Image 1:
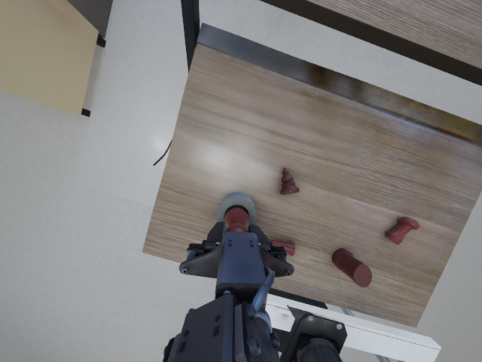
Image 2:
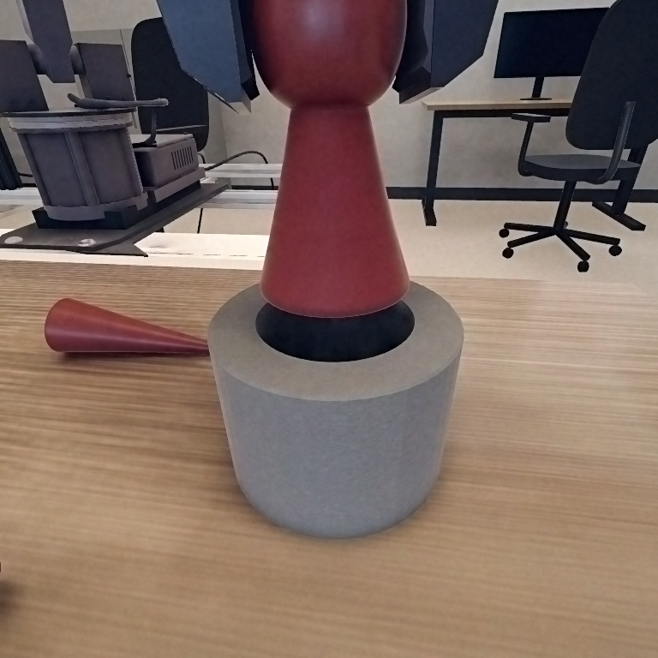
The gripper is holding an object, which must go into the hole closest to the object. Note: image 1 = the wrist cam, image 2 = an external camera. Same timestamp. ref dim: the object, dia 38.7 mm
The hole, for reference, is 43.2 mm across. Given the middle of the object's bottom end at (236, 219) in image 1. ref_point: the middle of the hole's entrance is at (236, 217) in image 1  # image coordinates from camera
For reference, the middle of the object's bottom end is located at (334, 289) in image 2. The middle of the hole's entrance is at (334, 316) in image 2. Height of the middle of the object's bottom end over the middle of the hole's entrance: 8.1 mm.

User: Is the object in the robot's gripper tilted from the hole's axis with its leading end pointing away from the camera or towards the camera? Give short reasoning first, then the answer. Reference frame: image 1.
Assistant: Leading end at (236, 219)
30 mm back along its center line: (236, 227)
If it were straight, that would be at (236, 226)
The difference has a component of 1.3 px away from the camera
At about 0.68 px/mm, that's 1.3 / 0.68 = 1.9 mm
Its rear end leans asin(1.9 / 30) = 4° that way, so its leading end points towards the camera
Answer: towards
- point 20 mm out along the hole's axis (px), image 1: (236, 221)
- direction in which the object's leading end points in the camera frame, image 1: [-0.02, -0.16, 0.99]
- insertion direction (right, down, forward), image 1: [-0.02, -0.10, 0.99]
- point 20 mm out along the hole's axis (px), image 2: (333, 245)
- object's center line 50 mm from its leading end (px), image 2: (329, 63)
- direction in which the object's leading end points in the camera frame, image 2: [0.03, 0.89, 0.46]
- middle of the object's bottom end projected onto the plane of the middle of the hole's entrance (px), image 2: (334, 316)
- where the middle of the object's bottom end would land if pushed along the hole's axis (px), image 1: (236, 217)
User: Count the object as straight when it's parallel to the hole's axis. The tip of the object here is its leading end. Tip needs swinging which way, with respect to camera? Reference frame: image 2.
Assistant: Away from the camera.
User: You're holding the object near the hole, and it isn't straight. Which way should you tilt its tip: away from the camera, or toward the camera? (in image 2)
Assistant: away
